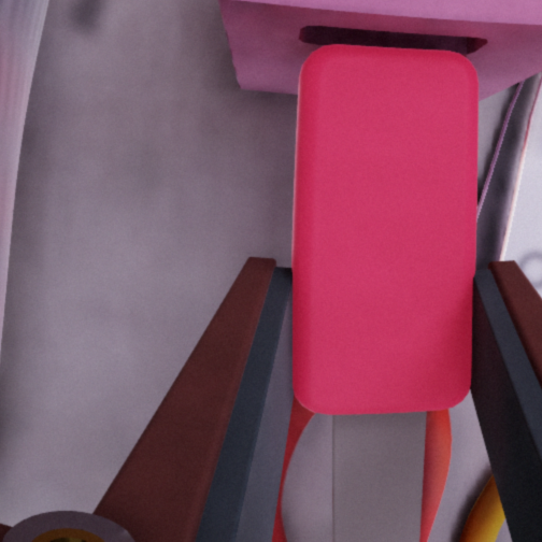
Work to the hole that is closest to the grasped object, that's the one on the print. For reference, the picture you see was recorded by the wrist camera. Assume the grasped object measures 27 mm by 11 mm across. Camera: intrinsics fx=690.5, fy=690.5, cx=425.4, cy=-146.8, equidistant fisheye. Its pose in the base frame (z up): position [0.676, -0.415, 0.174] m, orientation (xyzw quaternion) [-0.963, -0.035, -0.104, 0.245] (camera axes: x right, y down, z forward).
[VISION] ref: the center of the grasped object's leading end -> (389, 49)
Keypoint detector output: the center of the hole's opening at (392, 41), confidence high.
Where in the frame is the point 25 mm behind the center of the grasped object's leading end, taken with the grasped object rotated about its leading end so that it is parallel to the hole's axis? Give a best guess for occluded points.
(384, 211)
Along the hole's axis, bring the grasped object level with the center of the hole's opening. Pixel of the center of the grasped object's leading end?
(389, 38)
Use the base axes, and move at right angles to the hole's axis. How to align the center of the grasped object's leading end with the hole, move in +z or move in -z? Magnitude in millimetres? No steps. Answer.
2.2 mm -z
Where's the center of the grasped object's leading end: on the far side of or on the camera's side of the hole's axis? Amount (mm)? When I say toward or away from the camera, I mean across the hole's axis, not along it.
2.3 mm to the camera's side
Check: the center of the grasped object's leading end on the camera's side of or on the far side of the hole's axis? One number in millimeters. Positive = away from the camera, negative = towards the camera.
-2.3
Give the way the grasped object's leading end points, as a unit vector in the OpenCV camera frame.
[0.02, -0.92, 0.38]
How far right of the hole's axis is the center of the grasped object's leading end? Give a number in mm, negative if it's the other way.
-0.4
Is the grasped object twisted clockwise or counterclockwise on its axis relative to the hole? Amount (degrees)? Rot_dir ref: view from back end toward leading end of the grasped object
1° clockwise
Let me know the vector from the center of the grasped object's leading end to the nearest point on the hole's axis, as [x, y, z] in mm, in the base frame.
[0.8, 0.0, -2.2]
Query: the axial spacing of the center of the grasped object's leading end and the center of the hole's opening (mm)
1.8
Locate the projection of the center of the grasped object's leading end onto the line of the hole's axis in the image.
(391, 52)
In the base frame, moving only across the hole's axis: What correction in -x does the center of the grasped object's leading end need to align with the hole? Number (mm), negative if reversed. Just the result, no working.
-0.8
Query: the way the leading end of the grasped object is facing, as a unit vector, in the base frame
[-0.02, 0.99, 0.11]
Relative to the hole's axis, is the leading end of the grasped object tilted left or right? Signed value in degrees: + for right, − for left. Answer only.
0
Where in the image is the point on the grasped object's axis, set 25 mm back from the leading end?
(384, 209)
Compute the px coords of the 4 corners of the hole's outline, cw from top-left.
(301, 23), (493, 38), (469, 55), (297, 42)
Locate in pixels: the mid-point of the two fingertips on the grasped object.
(382, 326)
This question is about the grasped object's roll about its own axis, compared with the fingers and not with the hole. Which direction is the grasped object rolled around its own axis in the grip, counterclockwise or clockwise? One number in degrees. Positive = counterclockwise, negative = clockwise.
-9
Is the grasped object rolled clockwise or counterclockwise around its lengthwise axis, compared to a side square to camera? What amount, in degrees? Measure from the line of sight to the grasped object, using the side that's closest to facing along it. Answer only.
11° clockwise
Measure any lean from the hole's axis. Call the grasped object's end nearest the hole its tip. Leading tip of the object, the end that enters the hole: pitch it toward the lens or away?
Away
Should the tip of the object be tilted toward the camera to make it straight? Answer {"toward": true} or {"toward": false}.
{"toward": false}
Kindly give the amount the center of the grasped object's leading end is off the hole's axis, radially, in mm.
2.3
